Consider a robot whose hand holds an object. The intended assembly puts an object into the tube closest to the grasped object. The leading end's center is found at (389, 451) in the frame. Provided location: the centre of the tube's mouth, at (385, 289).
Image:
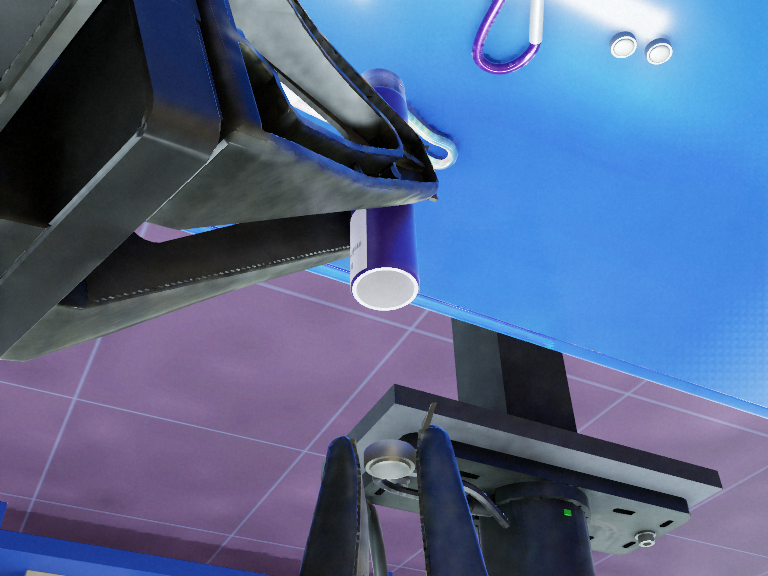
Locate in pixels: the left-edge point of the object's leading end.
(363, 452)

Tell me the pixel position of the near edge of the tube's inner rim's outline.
(384, 269)

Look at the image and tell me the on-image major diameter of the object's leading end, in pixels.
52 px

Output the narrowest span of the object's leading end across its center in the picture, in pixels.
25 px

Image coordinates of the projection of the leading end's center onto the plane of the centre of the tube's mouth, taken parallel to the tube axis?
(387, 311)

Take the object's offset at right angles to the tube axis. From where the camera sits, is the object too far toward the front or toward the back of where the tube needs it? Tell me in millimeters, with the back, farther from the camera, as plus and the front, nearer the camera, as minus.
+6.6 mm

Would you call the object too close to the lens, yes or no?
No

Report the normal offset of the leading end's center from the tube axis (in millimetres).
6.6 mm
